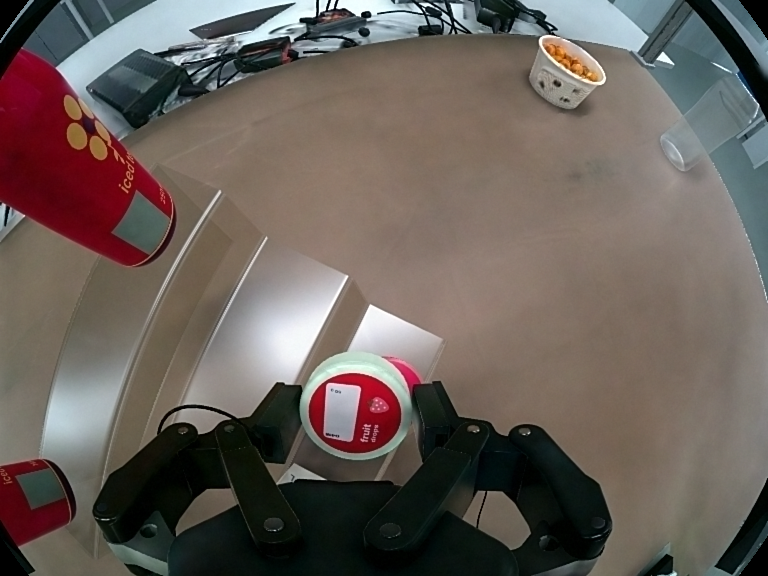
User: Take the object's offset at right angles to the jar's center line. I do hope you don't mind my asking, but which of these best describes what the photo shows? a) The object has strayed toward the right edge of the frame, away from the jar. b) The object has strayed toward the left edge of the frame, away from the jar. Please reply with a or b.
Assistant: b

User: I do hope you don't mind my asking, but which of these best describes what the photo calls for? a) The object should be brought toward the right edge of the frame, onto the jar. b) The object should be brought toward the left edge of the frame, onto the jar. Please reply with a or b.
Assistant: a

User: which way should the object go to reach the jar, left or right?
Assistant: right

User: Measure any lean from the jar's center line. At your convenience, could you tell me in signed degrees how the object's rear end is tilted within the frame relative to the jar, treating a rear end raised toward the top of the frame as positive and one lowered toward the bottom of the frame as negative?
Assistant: -18°

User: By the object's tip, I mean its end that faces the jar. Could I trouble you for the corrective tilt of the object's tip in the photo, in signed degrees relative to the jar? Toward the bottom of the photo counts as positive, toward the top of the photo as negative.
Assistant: +18°

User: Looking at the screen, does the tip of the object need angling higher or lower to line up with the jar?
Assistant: Lower

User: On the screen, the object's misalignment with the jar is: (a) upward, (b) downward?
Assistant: (a) upward

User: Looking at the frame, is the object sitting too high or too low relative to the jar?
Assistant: Too high
